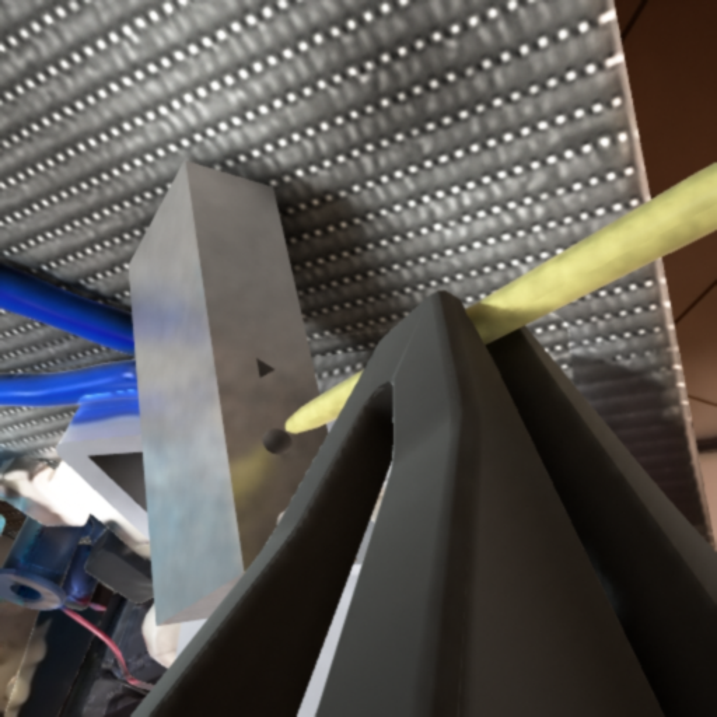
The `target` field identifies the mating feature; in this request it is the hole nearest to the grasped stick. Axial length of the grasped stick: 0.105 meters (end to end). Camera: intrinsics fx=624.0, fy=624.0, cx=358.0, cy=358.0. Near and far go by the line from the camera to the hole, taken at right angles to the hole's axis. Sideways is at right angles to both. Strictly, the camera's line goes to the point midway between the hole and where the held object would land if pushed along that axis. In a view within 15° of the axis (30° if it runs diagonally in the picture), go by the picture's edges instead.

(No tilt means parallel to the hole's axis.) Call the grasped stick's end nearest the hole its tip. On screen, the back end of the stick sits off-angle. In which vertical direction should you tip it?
Up
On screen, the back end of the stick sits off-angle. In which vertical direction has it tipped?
Down
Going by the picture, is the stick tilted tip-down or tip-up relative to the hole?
tip-up
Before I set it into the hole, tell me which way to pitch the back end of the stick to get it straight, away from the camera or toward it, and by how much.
Away from the camera by 12°
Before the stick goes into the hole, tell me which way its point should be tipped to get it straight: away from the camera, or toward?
Toward
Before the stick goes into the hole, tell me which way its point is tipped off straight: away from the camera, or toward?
Away
